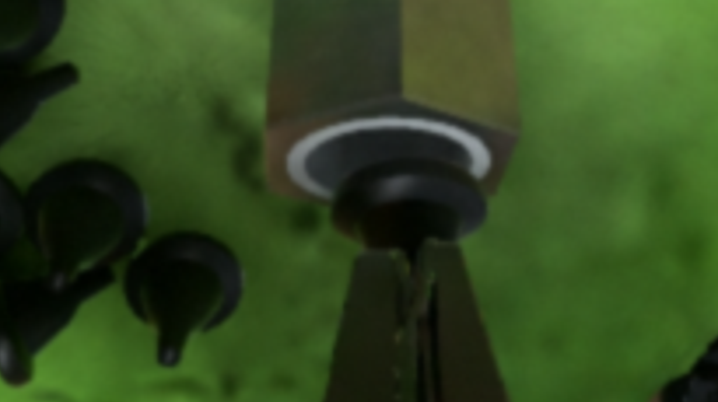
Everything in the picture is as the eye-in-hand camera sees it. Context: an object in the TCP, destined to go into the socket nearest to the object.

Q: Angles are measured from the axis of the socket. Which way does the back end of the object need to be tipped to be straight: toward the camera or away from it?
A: The back end needs to be tipped away from the camera.
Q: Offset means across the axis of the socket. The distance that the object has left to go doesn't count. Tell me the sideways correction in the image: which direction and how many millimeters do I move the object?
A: Left, 2.0 mm
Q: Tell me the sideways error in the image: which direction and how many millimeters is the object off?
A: Right, 2.0 mm
